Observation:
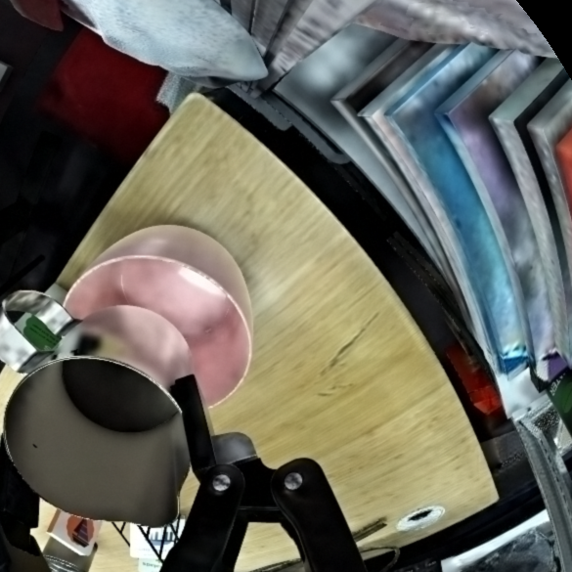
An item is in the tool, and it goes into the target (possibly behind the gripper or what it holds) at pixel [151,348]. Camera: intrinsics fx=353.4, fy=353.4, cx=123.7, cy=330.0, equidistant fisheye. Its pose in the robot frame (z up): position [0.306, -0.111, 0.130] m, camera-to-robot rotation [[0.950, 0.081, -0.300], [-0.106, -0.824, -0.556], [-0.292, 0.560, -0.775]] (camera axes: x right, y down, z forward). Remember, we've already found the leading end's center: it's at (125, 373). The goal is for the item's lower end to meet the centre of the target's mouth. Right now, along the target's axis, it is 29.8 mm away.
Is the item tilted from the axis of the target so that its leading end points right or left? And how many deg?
Left, 1 deg
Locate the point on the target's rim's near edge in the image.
(185, 267)
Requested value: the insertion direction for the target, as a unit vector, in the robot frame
[0.00, 0.00, -1.00]
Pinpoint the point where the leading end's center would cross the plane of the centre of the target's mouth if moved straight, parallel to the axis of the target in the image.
(139, 342)
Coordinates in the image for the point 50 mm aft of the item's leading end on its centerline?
(109, 410)
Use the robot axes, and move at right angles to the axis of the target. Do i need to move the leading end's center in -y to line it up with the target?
Yes
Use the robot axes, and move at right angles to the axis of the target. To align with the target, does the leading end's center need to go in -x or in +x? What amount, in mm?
+x, 7.5 mm
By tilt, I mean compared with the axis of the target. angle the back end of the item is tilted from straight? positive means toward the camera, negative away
+25°
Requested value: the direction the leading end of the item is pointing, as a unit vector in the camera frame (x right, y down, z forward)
[0.14, -0.21, 0.97]
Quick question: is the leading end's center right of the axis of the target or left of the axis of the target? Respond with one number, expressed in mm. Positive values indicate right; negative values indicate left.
-8.5
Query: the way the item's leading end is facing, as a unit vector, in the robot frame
[-0.17, -0.38, -0.91]
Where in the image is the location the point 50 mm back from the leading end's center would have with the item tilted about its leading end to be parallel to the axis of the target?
(94, 441)
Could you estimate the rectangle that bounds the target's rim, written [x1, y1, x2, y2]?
[62, 259, 248, 414]
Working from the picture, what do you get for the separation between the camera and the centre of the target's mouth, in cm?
22.3 cm
